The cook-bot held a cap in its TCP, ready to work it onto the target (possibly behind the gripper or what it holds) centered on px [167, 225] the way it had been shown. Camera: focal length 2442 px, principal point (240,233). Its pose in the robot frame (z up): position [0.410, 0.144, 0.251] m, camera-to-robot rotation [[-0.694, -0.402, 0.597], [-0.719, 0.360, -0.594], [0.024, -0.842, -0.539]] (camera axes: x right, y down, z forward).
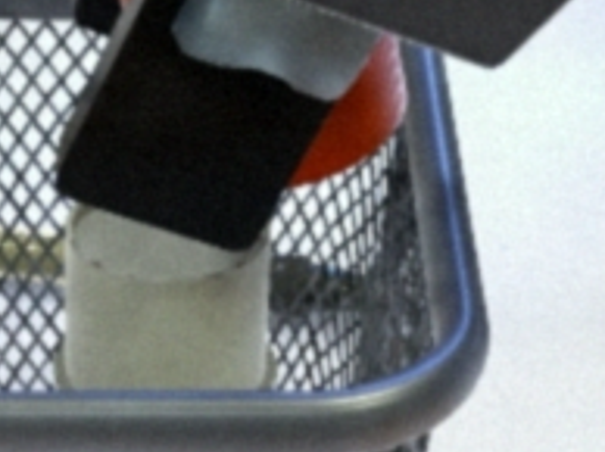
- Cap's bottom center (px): (279,114)
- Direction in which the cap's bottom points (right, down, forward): [0.17, 0.77, 0.61]
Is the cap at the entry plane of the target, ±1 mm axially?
No
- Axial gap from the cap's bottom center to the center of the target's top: 20.9 mm
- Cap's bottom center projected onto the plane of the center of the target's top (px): (273,279)
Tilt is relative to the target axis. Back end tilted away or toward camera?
toward
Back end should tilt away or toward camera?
away
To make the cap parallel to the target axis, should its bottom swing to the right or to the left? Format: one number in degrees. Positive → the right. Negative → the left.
-11
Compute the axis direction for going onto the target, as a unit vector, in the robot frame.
[0.00, 0.00, -1.00]
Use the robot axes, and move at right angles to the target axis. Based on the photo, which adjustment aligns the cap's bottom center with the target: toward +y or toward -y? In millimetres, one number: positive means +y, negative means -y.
+1.1
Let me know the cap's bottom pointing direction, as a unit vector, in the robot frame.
[-0.07, -0.21, -0.98]
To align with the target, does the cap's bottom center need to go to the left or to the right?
Left
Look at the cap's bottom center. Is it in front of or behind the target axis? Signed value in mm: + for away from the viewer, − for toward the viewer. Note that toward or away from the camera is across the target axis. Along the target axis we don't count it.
-10.6
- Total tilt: 13°
